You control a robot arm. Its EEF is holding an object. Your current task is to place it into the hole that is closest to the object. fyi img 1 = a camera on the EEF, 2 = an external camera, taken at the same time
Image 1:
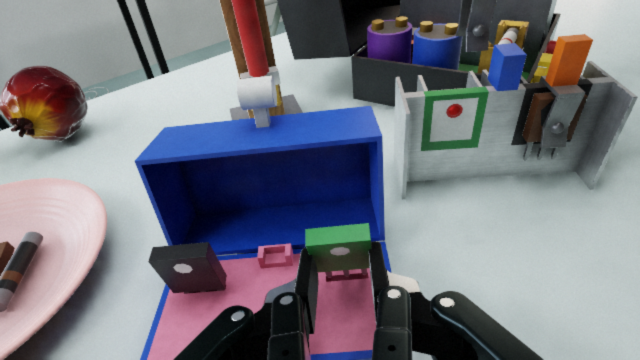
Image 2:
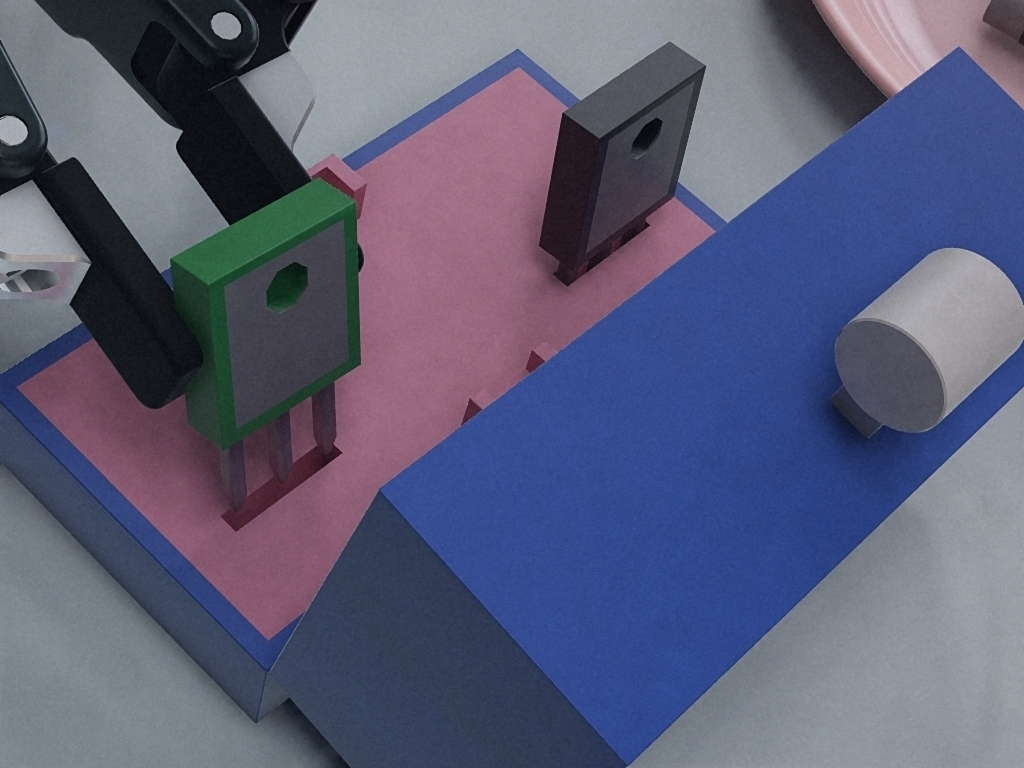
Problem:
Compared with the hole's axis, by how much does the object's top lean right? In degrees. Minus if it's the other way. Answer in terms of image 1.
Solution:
-3

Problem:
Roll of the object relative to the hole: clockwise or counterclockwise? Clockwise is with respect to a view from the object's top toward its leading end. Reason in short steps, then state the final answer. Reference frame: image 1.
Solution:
Across its leading end, its midline runs from (328, 277) to (366, 274)
Matched to the hole, that would run from (328, 277) to (366, 273)
So it's rolled about 2° clockwise
Final answer: clockwise

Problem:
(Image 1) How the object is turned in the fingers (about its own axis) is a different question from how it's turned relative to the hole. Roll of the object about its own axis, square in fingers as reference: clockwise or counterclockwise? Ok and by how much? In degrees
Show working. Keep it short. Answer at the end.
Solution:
Across its leading end, its midline runs from (328, 277) to (366, 274)
Square in the fingers, that would run from (328, 276) to (366, 274)
So it's rolled about 1° counterclockwise
Final answer: counterclockwise, 1 deg

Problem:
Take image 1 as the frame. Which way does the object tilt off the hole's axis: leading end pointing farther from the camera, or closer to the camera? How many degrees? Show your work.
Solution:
Leading end at (347, 275)
50 mm back along its center line: (338, 238)
If it were straight, that would be at (341, 214)
The difference has a component of 20.4 px closer to the camera
At about 1.53 px/mm, that's 20.4 / 1.53 = 13.3 mm
Its top leans asin(13.3 / 50) = 15° that way, so its leading end points farther from the camera
Final answer: farther, 15 deg

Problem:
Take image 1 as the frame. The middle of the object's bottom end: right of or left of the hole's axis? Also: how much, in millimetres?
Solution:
right, 0.3 mm
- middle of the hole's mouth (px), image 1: (347, 277)
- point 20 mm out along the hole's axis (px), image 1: (345, 255)
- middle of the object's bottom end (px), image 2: (282, 481)
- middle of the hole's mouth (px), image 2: (282, 484)
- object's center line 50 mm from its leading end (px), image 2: (266, 249)
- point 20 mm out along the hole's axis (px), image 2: (294, 419)
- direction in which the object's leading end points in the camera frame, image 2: [-0.03, 0.74, 0.67]
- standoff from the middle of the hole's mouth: 1.4 mm
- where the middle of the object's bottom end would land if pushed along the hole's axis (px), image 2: (281, 485)
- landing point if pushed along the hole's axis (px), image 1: (347, 277)
